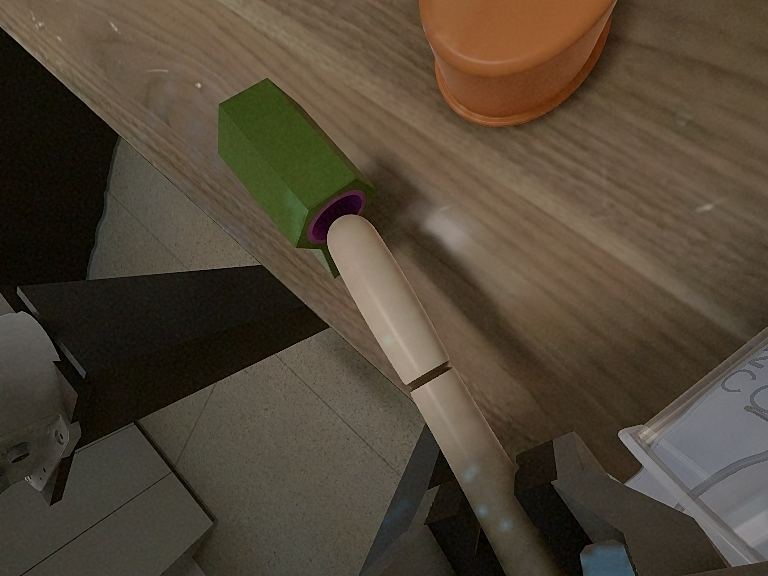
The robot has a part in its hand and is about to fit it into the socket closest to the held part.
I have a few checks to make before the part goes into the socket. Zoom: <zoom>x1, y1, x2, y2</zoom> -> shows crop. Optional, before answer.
<zoom>230, 140, 510, 420</zoom>
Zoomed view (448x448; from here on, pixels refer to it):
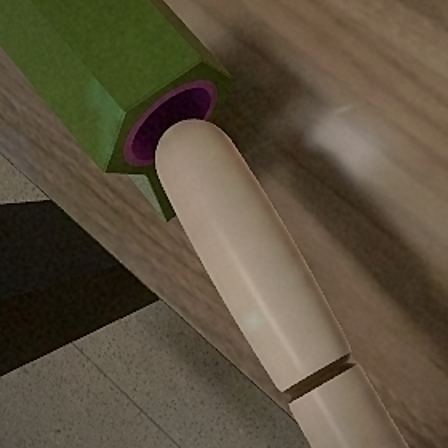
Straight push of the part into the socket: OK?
No. Tilt the part's back end 9° to the right and 12° away from the viewer, pivoting on its leading end. Then guide it straight in.
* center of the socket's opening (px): [172, 125]
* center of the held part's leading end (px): [178, 131]
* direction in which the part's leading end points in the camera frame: [-0.47, -0.82, 0.33]
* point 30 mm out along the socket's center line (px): [265, 234]
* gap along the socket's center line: 2 mm
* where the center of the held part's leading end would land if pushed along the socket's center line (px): [173, 124]
